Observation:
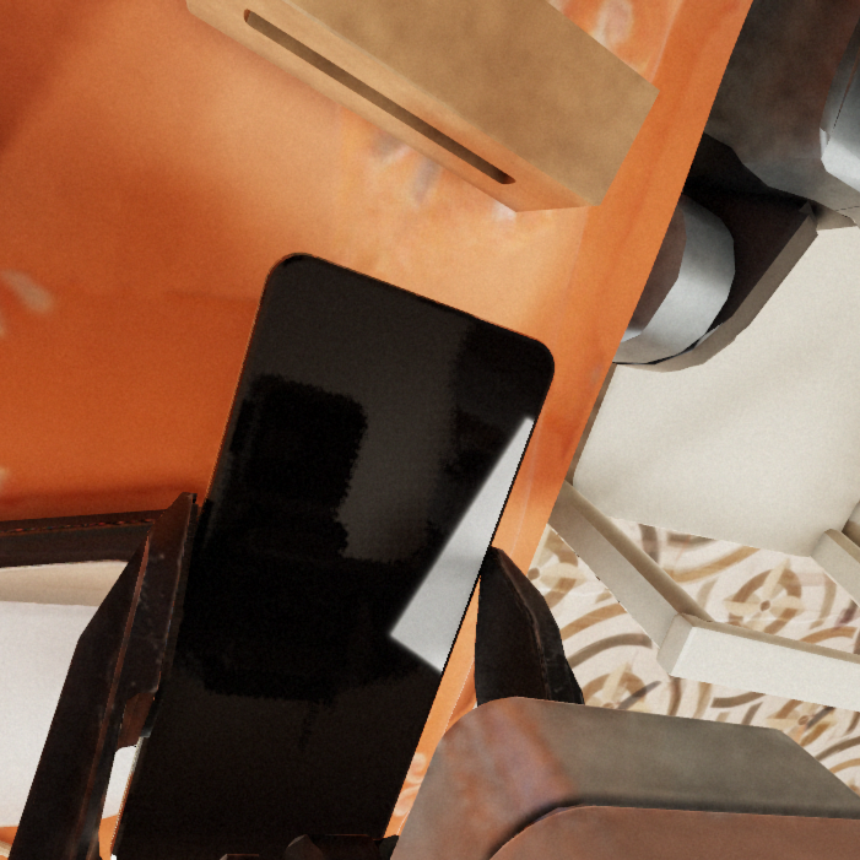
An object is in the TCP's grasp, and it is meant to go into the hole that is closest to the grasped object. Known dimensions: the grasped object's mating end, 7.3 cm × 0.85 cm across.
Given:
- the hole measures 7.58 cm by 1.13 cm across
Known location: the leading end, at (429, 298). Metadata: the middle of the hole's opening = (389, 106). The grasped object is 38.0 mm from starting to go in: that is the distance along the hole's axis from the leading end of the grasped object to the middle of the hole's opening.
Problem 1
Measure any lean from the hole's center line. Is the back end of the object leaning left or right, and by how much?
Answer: Right, 7°
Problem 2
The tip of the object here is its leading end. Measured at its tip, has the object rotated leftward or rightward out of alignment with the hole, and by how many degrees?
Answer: Leftward, 7°
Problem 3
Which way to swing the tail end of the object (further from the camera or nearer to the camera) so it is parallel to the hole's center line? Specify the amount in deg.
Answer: 4 deg further
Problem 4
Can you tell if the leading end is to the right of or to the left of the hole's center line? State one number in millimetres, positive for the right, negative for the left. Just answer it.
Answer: +27.5
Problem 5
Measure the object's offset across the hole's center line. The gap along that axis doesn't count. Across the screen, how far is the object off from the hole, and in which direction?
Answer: 27.5 mm to the right
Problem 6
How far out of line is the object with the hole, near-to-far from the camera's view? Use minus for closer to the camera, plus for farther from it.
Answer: -25.7 mm
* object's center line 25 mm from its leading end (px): (396, 402)
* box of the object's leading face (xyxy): [288, 245, 556, 344]
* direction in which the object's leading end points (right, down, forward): [0.31, -0.93, -0.18]
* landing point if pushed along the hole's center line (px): (508, 134)
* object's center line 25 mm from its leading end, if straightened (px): (383, 396)
